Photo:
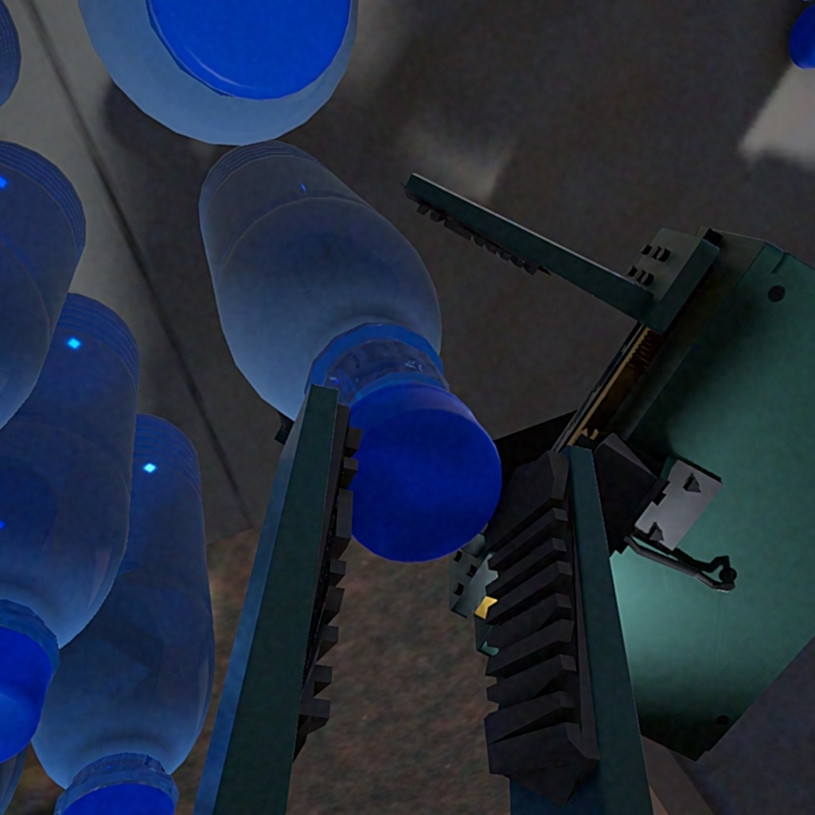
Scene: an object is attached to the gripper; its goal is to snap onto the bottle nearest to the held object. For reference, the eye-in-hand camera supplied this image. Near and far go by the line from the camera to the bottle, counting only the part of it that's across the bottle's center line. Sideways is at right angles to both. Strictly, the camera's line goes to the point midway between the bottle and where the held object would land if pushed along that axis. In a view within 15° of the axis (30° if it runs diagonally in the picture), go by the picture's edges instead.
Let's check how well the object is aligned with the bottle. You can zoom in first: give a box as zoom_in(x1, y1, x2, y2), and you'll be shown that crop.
zoom_in(260, 280, 520, 540)
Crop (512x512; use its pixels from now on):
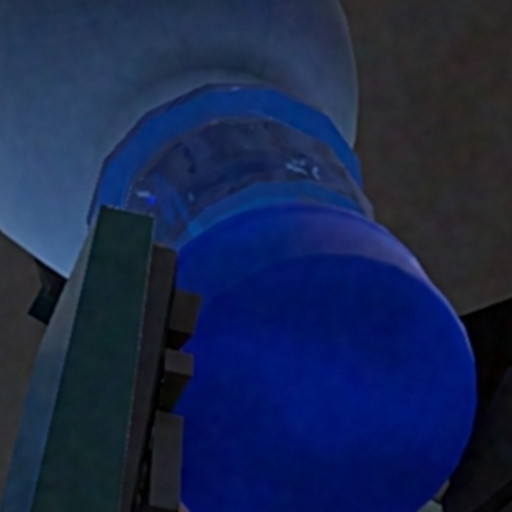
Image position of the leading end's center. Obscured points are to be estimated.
(285, 351)
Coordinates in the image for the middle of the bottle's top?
(273, 288)
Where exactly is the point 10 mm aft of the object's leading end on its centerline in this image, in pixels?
(313, 400)
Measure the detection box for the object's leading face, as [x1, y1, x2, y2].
[128, 201, 434, 489]
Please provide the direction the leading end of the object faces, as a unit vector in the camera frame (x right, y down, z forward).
[-0.24, -0.35, 0.91]
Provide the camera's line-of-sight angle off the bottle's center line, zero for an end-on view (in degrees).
34°
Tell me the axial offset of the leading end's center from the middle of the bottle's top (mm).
13 mm
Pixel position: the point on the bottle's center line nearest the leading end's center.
(313, 356)
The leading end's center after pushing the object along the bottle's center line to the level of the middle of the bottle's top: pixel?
(247, 283)
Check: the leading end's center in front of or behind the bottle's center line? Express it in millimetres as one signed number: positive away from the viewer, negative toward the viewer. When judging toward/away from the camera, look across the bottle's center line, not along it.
-2
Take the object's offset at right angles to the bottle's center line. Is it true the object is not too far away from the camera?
Yes
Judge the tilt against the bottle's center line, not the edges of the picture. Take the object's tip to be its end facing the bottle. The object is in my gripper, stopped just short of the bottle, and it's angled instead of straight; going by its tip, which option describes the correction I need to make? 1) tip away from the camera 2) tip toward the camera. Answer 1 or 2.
2
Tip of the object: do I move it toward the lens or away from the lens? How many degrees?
Toward the lens, 8°
